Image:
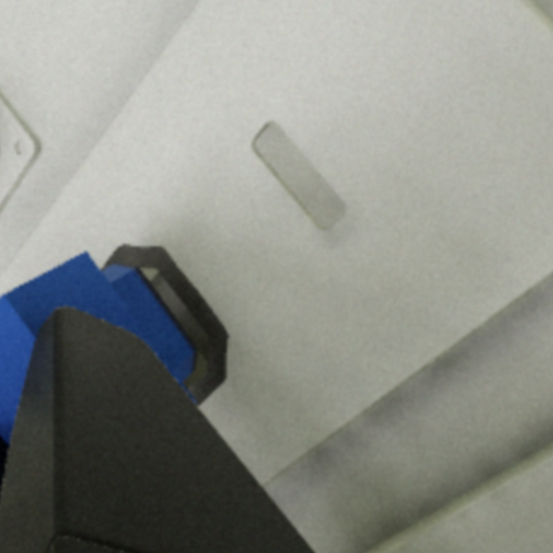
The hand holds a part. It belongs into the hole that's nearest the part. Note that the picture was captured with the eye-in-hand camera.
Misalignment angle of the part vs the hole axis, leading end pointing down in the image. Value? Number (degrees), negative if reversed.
-10
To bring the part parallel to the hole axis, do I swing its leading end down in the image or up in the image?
down
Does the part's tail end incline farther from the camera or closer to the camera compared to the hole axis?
closer
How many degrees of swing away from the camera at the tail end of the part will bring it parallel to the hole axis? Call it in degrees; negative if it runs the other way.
4
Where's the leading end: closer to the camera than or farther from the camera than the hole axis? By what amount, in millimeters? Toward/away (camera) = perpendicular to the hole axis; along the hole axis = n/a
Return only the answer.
3.4 mm closer
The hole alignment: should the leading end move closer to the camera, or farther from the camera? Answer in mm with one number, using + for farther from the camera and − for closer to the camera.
3.4
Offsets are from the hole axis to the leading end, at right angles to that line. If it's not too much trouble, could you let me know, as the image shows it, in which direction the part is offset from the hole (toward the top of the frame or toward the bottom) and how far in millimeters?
Toward the top of the frame, 0.8 mm
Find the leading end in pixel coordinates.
[146, 322]
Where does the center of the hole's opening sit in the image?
[160, 324]
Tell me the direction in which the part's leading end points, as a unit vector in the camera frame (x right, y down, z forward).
[0.48, -0.40, 0.78]
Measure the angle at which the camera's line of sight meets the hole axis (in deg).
36
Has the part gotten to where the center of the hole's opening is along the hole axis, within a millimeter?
no
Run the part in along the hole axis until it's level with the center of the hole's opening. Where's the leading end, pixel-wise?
[178, 312]
